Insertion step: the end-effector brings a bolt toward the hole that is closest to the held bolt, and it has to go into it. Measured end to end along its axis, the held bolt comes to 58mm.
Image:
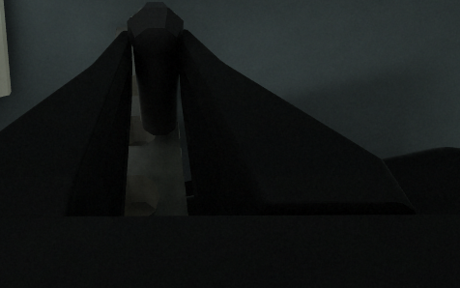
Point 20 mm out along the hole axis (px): (133, 95)
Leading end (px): (159, 119)
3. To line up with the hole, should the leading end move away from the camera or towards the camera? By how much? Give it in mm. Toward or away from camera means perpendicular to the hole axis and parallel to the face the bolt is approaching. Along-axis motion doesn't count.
Away, 0.8 mm
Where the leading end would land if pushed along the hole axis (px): (159, 129)
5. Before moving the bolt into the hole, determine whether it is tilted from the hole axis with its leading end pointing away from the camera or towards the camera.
Away
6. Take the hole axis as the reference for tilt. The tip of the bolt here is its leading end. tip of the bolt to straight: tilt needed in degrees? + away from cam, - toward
-9°
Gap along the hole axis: 5.9 mm
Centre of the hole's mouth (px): (137, 130)
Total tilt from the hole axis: 9 degrees
